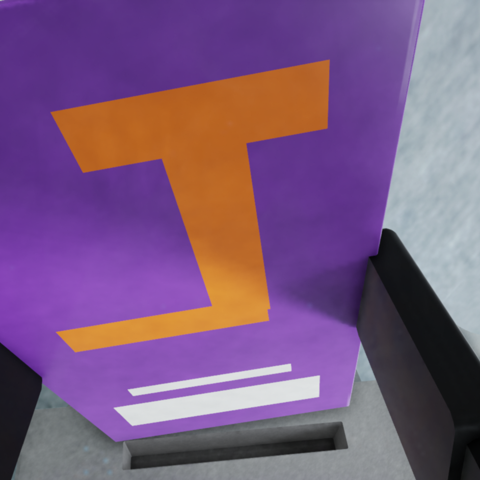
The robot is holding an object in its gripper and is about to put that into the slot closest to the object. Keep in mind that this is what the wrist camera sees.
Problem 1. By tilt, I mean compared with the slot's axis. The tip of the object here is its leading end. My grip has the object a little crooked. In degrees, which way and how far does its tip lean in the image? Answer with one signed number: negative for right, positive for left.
-8°

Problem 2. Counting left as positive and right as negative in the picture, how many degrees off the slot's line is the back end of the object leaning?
8°

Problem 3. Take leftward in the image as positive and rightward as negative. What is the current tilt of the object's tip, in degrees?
-8°

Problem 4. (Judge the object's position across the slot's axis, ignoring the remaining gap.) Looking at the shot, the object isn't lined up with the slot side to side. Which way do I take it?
Right

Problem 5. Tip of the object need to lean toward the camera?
Yes

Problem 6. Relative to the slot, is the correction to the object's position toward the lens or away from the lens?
Toward the lens
